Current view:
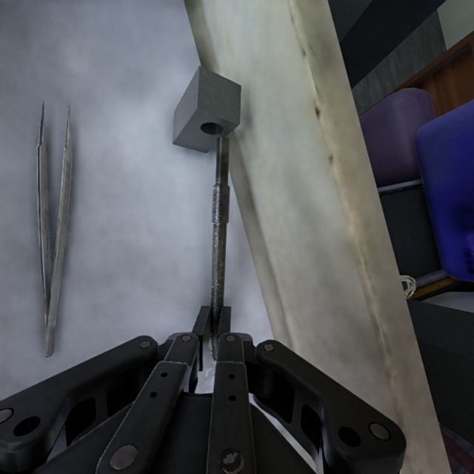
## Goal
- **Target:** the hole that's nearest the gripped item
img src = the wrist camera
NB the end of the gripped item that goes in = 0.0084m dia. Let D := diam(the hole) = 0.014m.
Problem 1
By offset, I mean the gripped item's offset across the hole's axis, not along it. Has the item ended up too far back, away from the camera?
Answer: Yes

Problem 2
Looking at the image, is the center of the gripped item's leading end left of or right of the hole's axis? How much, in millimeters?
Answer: Right, 7 mm

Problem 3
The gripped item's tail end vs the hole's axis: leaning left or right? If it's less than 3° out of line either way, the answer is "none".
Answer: none

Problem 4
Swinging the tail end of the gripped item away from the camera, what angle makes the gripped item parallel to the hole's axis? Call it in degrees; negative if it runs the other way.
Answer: -8.4

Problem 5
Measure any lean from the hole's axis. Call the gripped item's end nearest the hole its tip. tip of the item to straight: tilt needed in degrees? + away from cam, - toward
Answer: +8.4°
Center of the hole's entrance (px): (211, 128)
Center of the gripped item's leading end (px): (223, 139)
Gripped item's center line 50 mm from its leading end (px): (220, 217)
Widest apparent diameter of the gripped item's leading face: 13 px
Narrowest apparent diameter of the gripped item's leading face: 4 px
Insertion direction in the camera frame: [0.03, -1.00, 0.07]
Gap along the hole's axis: 3 mm
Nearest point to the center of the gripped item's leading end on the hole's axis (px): (211, 133)
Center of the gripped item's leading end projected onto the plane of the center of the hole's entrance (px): (223, 134)
